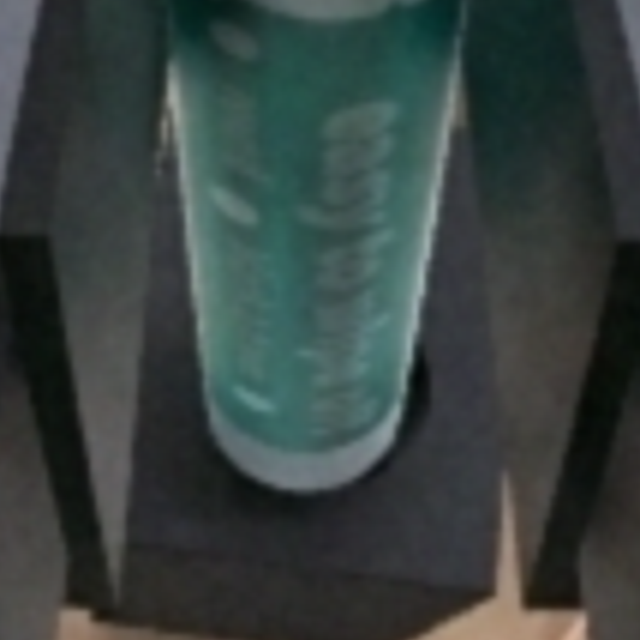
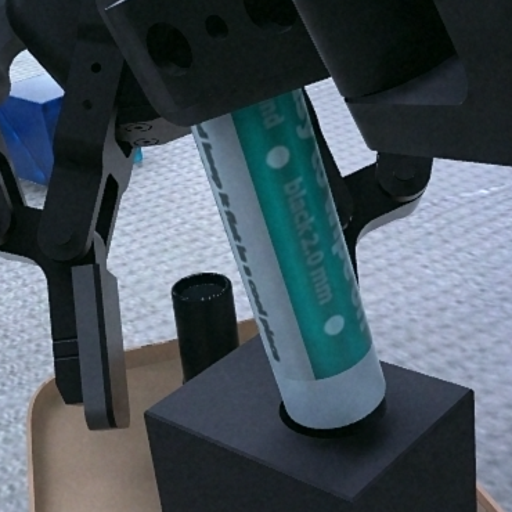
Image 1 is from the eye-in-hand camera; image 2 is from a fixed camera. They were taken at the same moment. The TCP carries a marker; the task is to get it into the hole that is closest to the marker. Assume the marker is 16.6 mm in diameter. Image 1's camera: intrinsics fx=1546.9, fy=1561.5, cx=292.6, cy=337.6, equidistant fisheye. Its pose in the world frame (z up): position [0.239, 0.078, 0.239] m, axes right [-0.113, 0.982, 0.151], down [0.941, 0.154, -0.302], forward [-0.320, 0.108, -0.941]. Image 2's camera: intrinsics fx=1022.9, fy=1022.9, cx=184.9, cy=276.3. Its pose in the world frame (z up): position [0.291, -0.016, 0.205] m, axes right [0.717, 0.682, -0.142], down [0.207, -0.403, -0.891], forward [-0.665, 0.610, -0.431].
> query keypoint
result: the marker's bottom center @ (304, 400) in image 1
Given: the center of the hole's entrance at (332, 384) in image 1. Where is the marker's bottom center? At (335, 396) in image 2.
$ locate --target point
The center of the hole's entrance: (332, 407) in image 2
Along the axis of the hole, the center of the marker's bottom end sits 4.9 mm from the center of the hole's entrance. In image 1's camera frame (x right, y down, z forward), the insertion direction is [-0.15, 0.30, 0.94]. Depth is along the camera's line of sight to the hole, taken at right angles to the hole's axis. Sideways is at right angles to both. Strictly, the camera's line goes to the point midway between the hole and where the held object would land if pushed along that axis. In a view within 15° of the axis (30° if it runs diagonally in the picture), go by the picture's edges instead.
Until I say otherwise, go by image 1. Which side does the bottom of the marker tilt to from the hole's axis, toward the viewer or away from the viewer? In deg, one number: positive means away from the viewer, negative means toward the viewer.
-1.0
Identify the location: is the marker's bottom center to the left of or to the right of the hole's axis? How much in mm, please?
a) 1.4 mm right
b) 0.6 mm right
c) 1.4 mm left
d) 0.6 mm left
c
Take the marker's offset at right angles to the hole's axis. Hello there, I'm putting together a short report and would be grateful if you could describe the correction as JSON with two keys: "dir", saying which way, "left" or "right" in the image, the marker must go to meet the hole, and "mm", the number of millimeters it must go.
{"dir": "right", "mm": 1.4}
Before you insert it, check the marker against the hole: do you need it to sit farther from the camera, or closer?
Farther
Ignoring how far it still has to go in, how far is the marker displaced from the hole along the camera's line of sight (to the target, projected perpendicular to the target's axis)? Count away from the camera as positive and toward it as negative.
-4.3 mm
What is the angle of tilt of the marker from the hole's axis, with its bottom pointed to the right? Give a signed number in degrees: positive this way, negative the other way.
10.4
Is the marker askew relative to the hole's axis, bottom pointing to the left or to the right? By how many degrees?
right, 10.4°
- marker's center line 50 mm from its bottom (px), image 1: (313, 72)
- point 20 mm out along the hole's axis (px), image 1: (377, 312)
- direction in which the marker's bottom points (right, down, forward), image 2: [0.31, 0.83, 0.46]
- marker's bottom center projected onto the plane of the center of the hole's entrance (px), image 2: (338, 421)
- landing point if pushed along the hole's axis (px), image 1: (295, 414)
